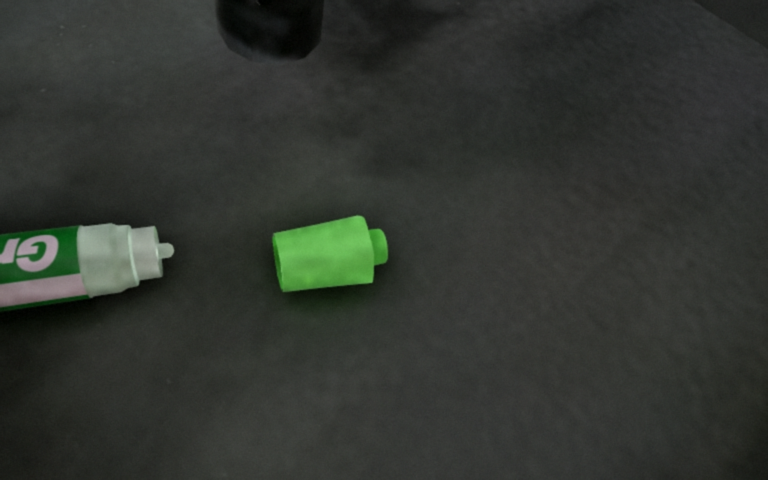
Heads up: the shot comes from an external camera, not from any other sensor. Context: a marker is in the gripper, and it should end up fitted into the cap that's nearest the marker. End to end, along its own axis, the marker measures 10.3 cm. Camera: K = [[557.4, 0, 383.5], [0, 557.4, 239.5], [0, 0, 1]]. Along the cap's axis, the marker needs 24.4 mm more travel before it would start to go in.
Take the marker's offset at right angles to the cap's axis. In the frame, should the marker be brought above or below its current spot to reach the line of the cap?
Below
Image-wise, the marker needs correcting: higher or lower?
Lower
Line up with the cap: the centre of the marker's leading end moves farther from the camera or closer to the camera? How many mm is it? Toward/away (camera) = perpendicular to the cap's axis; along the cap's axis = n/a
Hard to tell from this view: somewhere between 14 mm closer and 2 mm closer. A closer look or another angle would help.
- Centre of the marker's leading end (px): [174, 249]
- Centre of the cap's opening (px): [277, 262]
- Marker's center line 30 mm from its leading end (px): [39, 267]
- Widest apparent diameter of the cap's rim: 54 px
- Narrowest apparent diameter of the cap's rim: 5 px
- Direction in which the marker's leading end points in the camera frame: [0.95, -0.13, 0.29]
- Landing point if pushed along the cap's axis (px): [271, 235]
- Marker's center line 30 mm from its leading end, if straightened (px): [40, 269]
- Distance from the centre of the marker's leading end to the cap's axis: 9 mm
